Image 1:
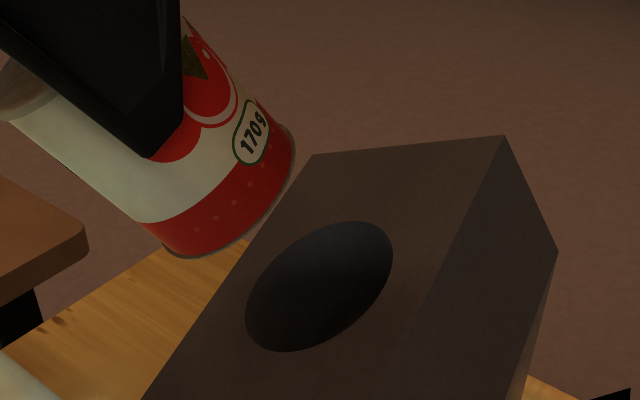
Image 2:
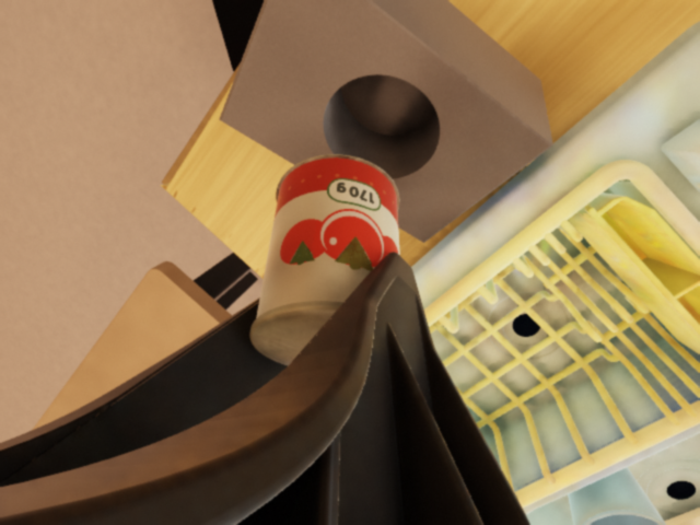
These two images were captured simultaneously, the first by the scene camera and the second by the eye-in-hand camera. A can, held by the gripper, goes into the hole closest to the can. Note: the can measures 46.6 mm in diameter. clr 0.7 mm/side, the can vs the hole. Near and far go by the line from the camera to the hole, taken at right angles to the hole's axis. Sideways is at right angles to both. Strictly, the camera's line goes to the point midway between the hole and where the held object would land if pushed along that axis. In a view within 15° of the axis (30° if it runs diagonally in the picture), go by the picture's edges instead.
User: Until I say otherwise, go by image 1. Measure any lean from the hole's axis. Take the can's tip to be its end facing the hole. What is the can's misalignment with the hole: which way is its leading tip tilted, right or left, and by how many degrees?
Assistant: Right, 7 degrees
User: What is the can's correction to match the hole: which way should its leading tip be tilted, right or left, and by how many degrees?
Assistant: Left, 7 degrees
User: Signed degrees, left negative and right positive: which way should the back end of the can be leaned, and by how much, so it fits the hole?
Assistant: +7°
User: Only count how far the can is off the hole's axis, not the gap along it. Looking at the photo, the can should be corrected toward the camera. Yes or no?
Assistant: Yes
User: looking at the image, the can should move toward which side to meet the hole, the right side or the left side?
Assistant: the right side
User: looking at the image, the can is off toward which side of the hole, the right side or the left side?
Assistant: the left side
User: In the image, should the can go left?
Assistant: No
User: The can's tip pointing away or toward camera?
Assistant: away
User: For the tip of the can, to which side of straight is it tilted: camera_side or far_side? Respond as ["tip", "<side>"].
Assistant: ["tip", "far_side"]
